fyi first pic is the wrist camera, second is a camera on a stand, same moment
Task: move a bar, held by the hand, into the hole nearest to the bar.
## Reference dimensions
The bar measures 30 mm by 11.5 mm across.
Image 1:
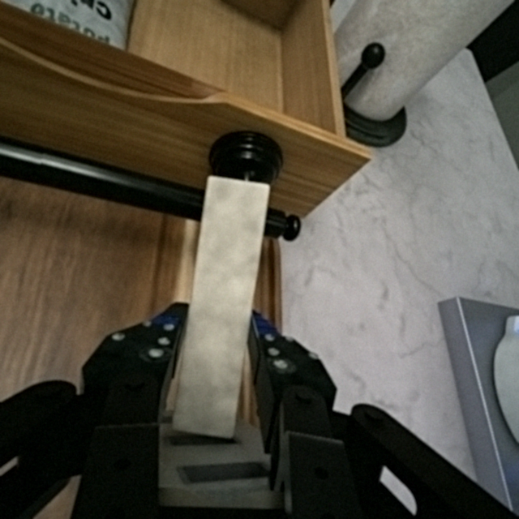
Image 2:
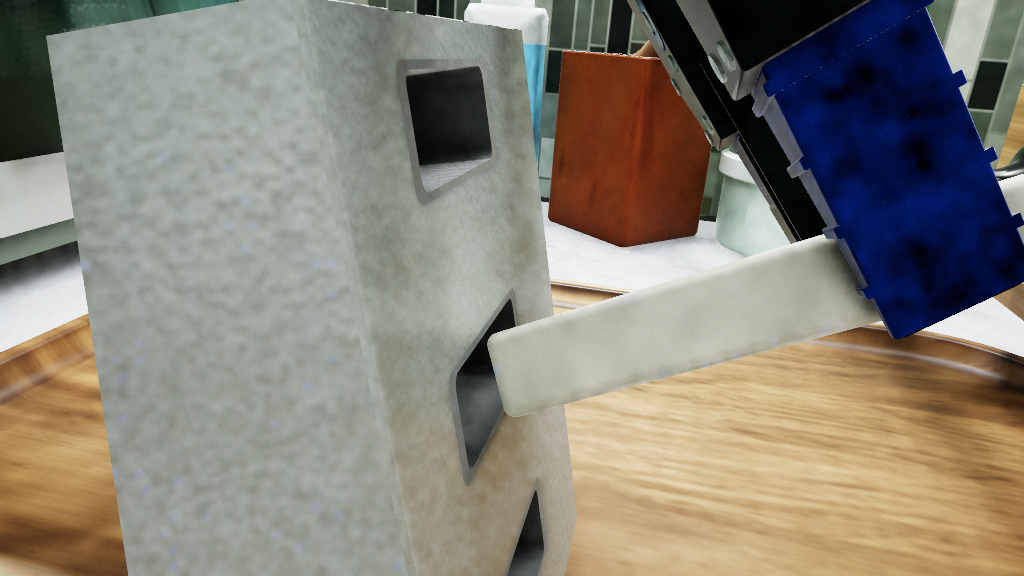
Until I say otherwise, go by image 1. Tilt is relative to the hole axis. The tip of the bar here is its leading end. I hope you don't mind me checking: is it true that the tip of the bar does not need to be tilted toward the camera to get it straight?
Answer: No

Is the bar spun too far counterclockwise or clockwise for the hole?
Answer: Clockwise

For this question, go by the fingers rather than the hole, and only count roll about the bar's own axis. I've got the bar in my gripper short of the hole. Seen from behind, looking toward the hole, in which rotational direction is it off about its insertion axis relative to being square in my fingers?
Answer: Clockwise
